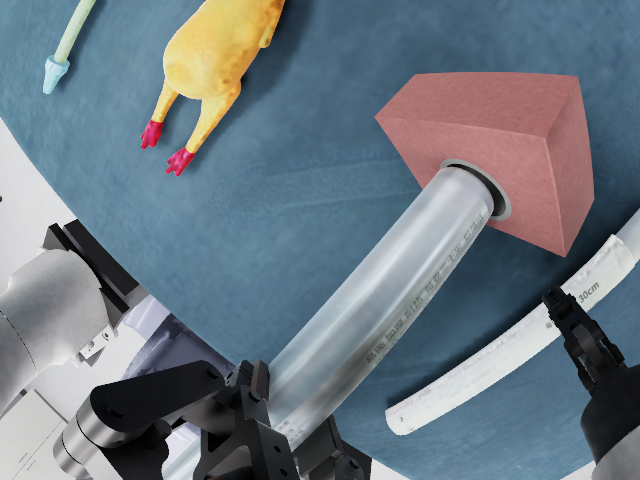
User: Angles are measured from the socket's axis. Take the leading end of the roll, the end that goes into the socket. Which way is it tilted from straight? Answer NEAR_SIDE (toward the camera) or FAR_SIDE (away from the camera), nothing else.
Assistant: FAR_SIDE
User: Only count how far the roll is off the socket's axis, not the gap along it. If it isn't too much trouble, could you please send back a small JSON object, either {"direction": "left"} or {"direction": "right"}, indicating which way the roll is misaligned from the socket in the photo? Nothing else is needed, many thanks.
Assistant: {"direction": "left"}
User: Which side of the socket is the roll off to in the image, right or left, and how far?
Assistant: Left, 3.8 mm
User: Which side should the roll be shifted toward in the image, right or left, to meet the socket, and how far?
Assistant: Right, 3.8 mm
